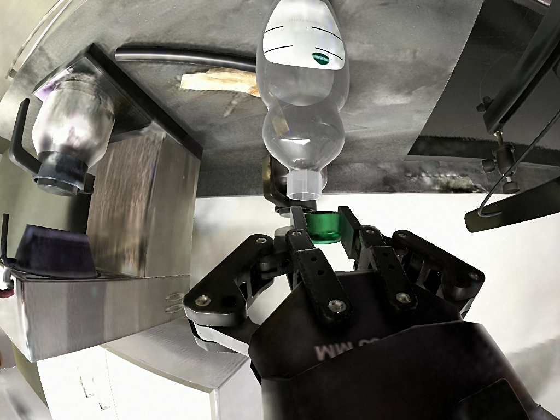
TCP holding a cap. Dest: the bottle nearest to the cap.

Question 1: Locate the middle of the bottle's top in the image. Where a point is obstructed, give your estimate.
[304, 196]

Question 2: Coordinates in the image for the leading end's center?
[320, 212]

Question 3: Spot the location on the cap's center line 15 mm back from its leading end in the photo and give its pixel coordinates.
[320, 233]

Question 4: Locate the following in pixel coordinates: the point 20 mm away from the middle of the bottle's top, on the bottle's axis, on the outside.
[303, 224]

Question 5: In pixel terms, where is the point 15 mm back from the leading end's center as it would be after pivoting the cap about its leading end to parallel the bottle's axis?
[320, 233]

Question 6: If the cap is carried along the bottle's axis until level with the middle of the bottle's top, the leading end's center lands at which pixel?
[320, 196]

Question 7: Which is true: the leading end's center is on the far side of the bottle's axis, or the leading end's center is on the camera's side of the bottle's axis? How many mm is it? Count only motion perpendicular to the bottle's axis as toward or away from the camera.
Unclear from this view: somewhere between 8 mm to the camera's side and 5 mm to the far side. I'd look again from closer, or from another side.

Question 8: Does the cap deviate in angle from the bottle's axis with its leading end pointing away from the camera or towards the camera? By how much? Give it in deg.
towards, 14°

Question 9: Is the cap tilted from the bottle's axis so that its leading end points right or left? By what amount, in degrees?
left, 1°

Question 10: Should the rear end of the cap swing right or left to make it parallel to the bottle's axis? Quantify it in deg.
left, 1°

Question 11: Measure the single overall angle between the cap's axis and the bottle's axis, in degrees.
14°
